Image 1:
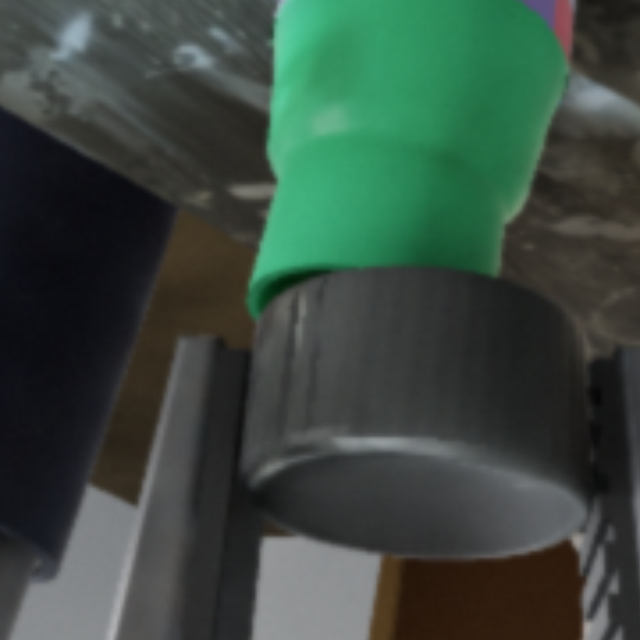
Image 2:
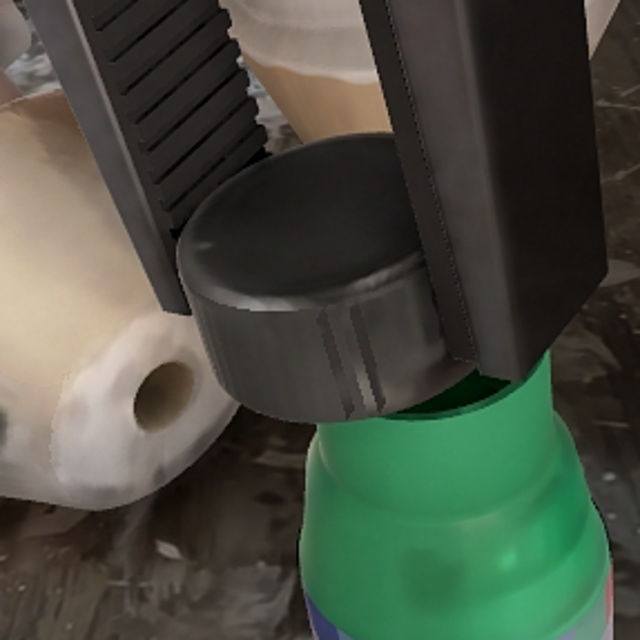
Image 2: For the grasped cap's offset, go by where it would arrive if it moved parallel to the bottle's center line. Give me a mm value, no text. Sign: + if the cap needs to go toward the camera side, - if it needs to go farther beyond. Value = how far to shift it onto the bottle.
0.9
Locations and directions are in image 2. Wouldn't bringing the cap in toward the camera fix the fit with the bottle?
Yes
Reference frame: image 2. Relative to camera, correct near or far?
Near
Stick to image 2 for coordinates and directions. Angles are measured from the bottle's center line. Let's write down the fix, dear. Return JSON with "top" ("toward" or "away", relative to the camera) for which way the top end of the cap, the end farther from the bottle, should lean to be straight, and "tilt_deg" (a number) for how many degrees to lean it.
{"top": "toward", "tilt_deg": 3.4}
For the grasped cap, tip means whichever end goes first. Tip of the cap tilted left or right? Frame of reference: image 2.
Right
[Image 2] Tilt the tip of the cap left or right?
Left
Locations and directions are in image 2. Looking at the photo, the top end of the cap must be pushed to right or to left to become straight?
right
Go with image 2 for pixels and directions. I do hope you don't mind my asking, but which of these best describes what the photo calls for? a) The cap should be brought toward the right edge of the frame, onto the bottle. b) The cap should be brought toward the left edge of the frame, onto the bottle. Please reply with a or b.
a
